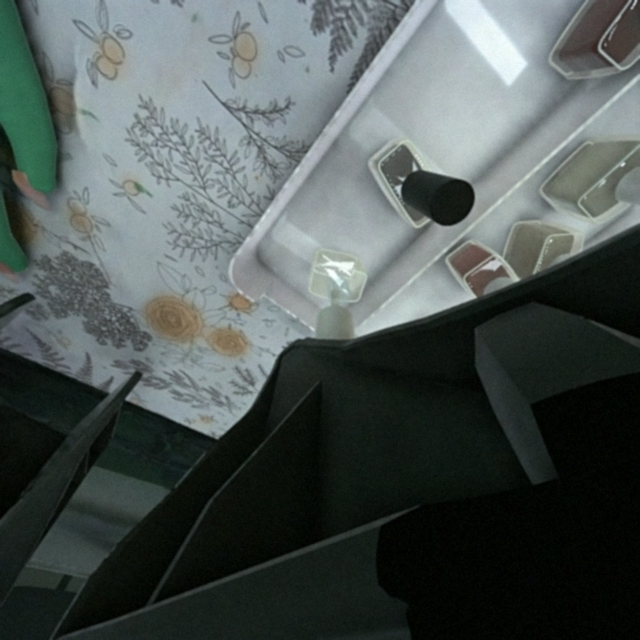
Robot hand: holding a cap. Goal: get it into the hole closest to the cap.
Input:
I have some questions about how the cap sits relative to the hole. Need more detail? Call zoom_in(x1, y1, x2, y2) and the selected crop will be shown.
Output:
zoom_in(310, 240, 410, 340)
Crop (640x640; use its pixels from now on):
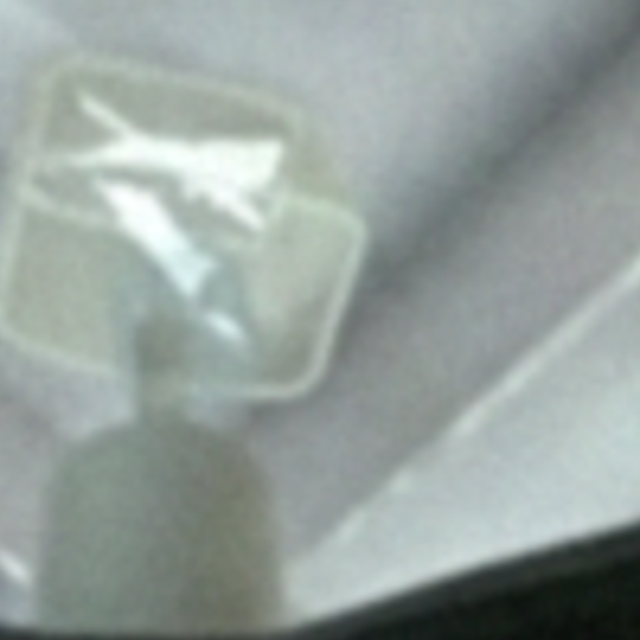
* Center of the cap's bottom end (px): [163, 320]
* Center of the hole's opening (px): [187, 368]
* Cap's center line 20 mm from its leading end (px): [160, 461]
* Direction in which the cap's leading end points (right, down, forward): [0.06, -0.56, 0.83]
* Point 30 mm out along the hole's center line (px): [214, 583]
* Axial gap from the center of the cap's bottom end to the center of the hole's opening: 3.0 mm
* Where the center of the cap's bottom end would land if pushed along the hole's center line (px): [161, 303]
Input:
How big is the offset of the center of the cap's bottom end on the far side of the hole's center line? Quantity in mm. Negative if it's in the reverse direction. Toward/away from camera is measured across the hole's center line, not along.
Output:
-5.9
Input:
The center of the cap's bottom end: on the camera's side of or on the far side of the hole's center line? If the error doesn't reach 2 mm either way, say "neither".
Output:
Camera's side
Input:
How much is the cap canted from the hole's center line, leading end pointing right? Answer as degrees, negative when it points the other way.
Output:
3
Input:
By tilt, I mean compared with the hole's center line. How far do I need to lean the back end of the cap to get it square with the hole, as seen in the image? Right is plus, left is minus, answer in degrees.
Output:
3°
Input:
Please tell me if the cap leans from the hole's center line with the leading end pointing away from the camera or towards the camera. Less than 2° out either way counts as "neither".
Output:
neither
